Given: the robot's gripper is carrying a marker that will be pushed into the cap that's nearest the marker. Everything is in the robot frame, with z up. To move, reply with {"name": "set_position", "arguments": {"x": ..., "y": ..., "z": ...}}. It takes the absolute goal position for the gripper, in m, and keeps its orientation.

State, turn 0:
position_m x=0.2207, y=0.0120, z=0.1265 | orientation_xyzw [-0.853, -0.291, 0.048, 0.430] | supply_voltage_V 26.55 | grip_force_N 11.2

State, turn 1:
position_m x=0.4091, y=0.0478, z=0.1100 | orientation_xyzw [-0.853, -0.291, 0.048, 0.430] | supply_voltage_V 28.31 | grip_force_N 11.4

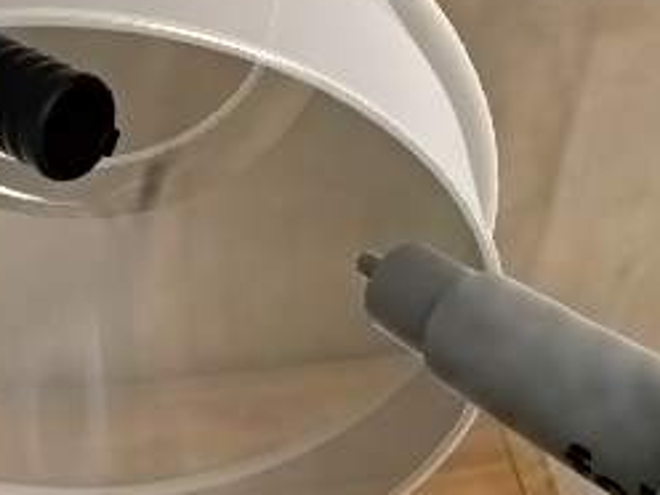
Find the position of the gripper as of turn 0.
x=0.2207, y=0.0120, z=0.1265
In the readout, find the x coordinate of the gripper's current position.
0.4091 m
